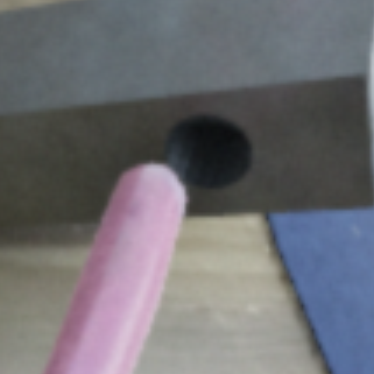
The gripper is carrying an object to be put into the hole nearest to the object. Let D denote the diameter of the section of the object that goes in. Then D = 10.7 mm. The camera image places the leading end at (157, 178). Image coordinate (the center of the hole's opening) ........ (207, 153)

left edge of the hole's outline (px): (164, 140)
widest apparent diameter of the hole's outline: 89 px
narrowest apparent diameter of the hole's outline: 72 px
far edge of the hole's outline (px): (196, 186)
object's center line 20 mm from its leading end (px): (121, 274)
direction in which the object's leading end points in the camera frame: [0.29, -0.78, 0.55]
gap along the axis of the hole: 13.1 mm
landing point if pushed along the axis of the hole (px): (174, 125)
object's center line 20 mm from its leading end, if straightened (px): (125, 273)

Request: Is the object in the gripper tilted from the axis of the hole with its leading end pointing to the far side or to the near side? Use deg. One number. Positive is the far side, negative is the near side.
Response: -1

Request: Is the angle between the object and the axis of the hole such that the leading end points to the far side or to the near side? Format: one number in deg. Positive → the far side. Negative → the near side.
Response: -1

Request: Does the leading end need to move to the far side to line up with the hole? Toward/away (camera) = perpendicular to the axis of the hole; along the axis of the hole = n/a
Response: yes

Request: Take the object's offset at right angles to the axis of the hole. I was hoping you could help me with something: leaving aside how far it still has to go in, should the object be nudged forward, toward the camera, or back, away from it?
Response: back

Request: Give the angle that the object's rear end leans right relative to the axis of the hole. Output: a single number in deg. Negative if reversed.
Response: -1
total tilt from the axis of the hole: 2 degrees
